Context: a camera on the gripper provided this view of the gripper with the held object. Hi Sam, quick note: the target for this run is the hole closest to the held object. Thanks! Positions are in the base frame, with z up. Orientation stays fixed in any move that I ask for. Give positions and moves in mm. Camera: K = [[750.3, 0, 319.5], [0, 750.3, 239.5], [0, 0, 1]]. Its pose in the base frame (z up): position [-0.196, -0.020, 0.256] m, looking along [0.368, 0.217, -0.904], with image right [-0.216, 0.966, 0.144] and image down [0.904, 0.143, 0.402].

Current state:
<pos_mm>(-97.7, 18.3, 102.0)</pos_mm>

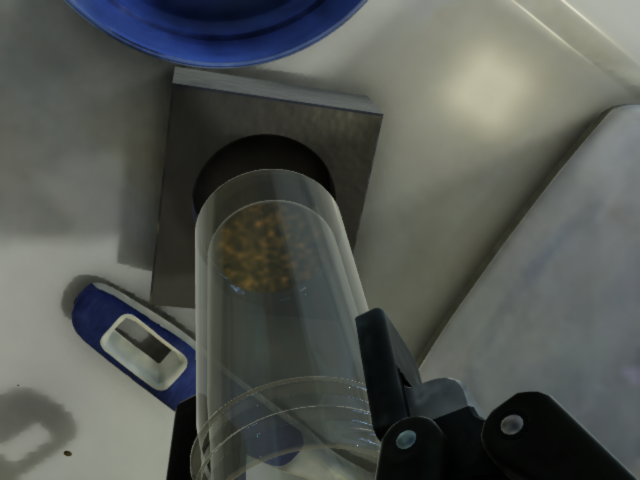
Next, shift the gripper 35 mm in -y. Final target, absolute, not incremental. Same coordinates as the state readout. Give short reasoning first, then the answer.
Now at (-97.7, 18.3, 102.0)
Move by (0.0, -35.0, 0.0)
x: -97.7 + 0.0 = -97.7
y: 18.3 - 35.0 = -16.7
z: 102.0 + 0.0 = 102.0
Final answer: (-97.7, -16.7, 102.0)
